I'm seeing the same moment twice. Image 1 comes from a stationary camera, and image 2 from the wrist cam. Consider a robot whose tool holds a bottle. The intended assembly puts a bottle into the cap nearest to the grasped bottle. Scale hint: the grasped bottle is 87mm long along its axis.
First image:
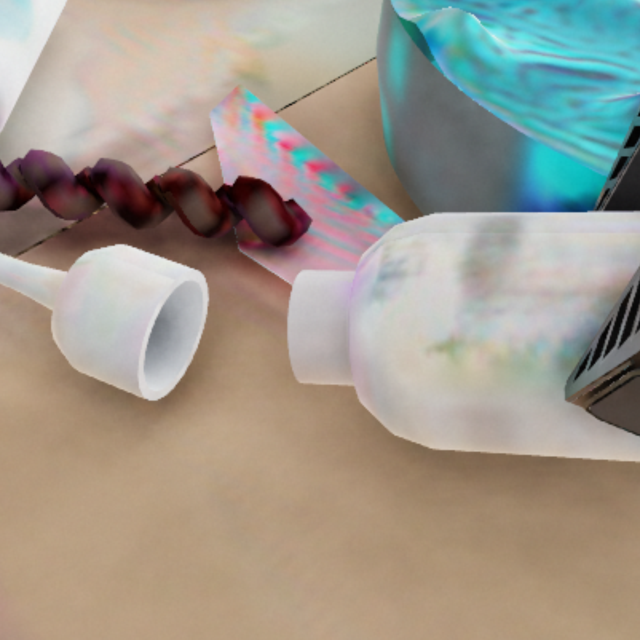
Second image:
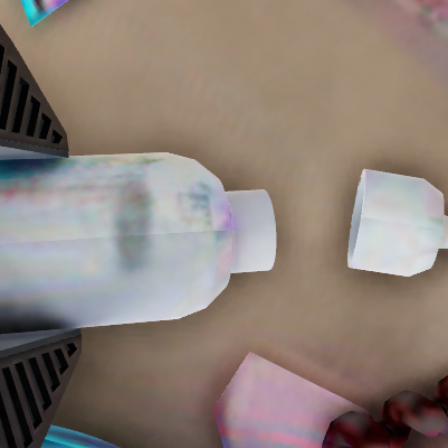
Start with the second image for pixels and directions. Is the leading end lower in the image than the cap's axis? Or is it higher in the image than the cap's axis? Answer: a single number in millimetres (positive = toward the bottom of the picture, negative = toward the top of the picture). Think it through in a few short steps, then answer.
Leading end at (265, 229), cap at (356, 218)
Gap along the axis ≈ 17.5 mm
Pushed straight in, it lands at (355, 243)
Its miss has a component of 25.6 px toward the bottom of the picture
Scale that way ≈ 5.1 px/mm
Offset = 25.6 / 5.1 = 5.0 mm
So: 5.0
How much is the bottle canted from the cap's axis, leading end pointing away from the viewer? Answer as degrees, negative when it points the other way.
13
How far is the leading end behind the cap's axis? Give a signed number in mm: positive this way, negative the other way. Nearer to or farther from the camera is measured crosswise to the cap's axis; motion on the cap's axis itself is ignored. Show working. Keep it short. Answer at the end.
The second image: leading end at (265, 229), cap at (356, 218)
The first image: leading end at (303, 326), cap at (174, 335)
Let g be the gap along the axis, d the offset away from the second image's camera, and s the offset downward in the second image
s ≈ 5.0 mm
In the second image it looks 16.9 mm out along the axis: 1.0 g + 0.1 d = 16.9
In the first image it looks -7.5 mm across the axis (down is positive): 0.75 d - 0.67 s = -7.5
Solving: g = 17.5 mm, d = -5.5 mm
So: -5.5
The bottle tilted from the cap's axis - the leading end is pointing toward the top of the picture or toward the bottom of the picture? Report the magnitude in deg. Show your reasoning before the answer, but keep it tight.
Leading end at (265, 229)
30 mm back along its center line: (105, 240)
If it were straight, that would be at (106, 205)
The difference has a component of 33.9 px toward the bottom of the picture
At about 5.4 px/mm, that's 33.9 / 5.4 = 6.3 mm
Its tail end leans asin(6.3 / 30) = 12° that way, so its leading end points toward the top of the picture
So: Up, 12°
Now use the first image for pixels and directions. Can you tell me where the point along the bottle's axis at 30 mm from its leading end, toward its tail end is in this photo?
(530, 332)
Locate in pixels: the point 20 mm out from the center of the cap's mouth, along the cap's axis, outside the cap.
(300, 384)
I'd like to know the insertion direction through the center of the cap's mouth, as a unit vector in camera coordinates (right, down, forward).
[-0.85, -0.29, 0.45]
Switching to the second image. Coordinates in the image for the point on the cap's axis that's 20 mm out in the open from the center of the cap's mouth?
(256, 202)
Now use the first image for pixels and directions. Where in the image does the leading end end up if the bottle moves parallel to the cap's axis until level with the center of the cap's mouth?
(193, 286)
